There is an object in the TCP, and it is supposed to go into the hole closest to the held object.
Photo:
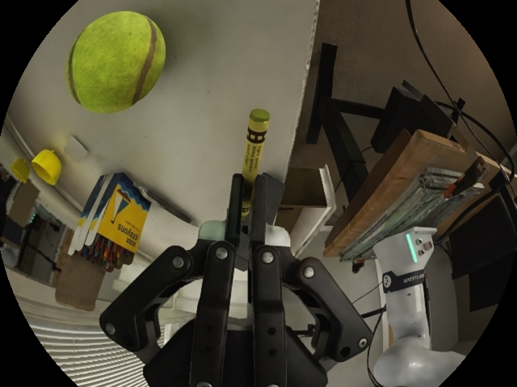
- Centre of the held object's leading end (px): x=242, y=219
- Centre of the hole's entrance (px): x=246, y=229
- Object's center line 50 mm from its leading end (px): x=248, y=179
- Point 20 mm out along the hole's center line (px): x=256, y=220
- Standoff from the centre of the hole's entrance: 8.3 mm
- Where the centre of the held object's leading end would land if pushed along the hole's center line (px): x=238, y=223
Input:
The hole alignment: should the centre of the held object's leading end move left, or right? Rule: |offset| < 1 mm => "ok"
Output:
Right
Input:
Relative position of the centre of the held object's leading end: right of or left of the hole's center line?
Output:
Left
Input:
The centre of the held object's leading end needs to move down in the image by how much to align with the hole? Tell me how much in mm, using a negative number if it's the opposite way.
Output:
+4.9
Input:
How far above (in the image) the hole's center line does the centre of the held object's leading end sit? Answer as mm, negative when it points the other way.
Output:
+4.9
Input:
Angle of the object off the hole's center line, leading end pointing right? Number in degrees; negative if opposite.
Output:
+16
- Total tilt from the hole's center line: 16°
